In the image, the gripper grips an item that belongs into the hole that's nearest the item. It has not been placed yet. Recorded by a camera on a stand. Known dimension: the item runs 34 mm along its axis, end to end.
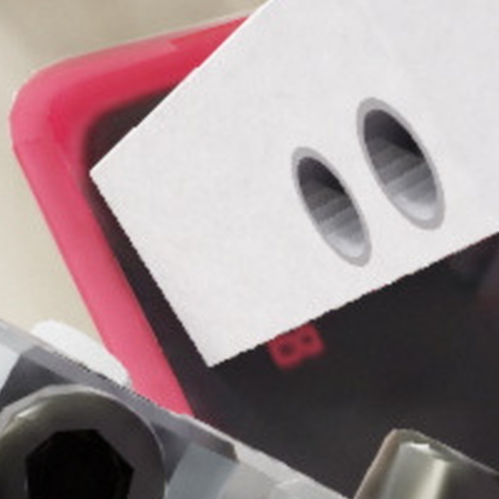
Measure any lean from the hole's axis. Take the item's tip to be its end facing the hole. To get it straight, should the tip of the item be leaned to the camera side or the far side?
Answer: Lean it 8° to the camera side.

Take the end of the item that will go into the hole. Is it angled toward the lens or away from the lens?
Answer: Away from the lens

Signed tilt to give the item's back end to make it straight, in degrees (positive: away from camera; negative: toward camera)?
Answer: +8°

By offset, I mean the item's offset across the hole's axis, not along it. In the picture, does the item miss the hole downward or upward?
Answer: It misses downward in the picture.

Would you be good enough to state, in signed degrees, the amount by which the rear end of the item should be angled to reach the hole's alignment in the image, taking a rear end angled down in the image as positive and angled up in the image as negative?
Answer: -21°

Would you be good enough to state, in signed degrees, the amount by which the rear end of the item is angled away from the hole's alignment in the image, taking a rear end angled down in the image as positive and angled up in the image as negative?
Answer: +21°
